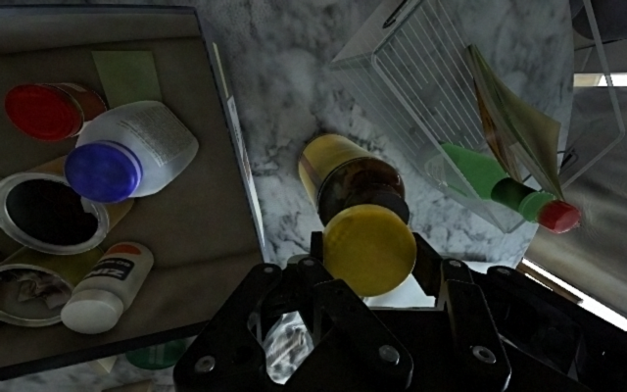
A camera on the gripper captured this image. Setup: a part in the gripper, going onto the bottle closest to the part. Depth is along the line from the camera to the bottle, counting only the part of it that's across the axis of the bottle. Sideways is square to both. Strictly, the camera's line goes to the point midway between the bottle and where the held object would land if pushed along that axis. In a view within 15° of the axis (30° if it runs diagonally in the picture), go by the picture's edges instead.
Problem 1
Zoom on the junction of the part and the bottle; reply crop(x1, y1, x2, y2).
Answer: crop(260, 150, 470, 360)
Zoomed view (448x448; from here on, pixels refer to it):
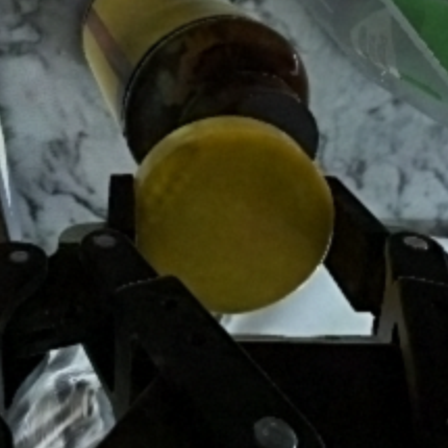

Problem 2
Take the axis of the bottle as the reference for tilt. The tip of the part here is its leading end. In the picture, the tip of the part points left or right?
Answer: right

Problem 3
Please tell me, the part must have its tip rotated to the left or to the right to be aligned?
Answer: To the left.

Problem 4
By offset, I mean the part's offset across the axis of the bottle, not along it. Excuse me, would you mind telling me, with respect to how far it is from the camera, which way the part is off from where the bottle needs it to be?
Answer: Too near the camera

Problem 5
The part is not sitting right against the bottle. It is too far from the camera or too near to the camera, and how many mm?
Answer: Too near to the camera, by 18.9 mm.

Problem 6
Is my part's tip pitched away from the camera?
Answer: Yes.
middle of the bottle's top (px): (256, 156)
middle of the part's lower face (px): (222, 205)
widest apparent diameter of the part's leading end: 191 px
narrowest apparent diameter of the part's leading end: 168 px
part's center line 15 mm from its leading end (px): (231, 231)
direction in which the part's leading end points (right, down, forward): [0.03, -0.28, 0.96]
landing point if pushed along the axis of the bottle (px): (189, 154)
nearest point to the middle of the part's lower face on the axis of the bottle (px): (299, 206)
